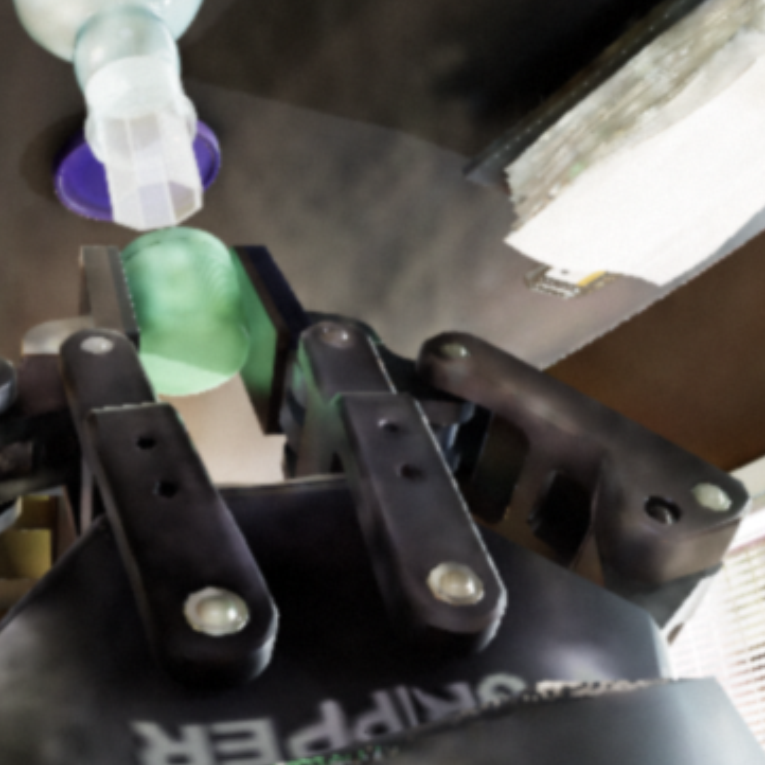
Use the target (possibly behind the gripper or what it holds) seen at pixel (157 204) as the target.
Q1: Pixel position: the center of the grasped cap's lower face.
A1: [171, 272]
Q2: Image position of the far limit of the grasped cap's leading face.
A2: [179, 312]
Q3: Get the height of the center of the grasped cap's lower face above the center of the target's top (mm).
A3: 15.4
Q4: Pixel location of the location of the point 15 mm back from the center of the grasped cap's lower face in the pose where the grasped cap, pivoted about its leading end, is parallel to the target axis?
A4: [184, 339]
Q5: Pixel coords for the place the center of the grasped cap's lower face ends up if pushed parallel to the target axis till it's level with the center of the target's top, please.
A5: [158, 209]
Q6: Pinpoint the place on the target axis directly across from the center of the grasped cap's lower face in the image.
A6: [170, 268]
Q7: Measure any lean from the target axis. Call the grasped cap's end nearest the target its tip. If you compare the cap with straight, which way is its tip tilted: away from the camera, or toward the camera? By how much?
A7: Away from the camera, 18 degrees
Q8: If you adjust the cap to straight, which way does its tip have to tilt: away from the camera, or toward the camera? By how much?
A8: Toward the camera, 18 degrees
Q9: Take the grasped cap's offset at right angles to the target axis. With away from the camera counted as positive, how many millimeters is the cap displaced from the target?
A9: 1.9 mm
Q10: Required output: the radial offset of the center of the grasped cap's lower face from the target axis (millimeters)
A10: 1.9
